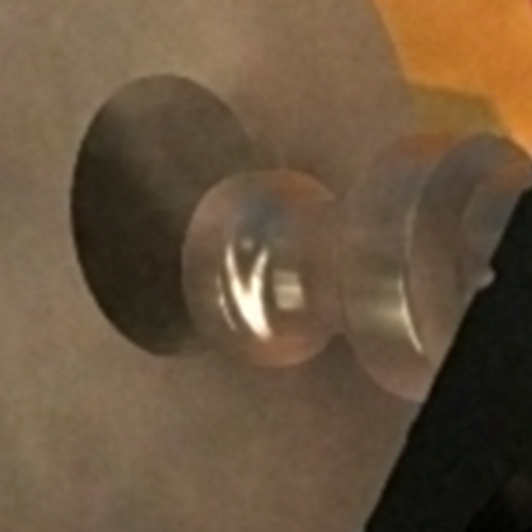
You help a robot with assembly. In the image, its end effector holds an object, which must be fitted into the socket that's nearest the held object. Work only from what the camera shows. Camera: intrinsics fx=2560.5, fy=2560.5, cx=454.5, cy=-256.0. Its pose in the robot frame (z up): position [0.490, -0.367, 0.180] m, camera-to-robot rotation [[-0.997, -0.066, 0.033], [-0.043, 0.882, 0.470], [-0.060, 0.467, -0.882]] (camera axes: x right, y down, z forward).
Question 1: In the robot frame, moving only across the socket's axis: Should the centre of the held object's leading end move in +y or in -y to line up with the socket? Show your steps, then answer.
Move down in the image ≈ -2.8 mm, along [-0.20, 0.77, 0.60]
Move away from the camera ≈ -2.8 mm, along [-0.59, 0.40, -0.70]
y: -2.8 × 0.77 + -2.8 × 0.4 = -3.3 mm
=> -y
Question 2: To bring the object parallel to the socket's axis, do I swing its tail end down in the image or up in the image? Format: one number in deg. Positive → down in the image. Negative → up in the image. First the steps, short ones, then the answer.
Leading end at (229, 267)
10 mm back along its center line: (388, 266)
If it were straight, that would be at (387, 247)
The difference has a component of 18.7 px down in the image
At about 22.14 px/mm, that's 18.7 / 22.14 = 0.8 mm
Its tail end leans asin(0.8 / 10) = 5° that way, so its leading end points up in the image
=> -5
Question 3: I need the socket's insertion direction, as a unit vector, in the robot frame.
[0.78, 0.50, -0.37]
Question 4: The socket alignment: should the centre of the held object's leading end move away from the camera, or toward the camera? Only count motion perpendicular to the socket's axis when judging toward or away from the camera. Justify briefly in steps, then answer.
Leading end at (229, 267), socket at (174, 214)
Gap along the axis ≈ 0.6 mm
Pushed straight in, it lands at (220, 268)
Its miss has a component of 40.3 px away from the camera
Scale that way ≈ 14.49 px/mm
Offset = 40.3 / 14.49 = 2.8 mm
=> Toward
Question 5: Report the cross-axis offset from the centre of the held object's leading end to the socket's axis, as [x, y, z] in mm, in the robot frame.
[2.2, -3.3, 0.2]
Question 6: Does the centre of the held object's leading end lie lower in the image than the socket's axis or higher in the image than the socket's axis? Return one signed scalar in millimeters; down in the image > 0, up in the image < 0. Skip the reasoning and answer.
2.8
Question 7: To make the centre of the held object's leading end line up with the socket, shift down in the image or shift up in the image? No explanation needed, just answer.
Up
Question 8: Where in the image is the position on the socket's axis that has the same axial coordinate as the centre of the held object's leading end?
(183, 213)
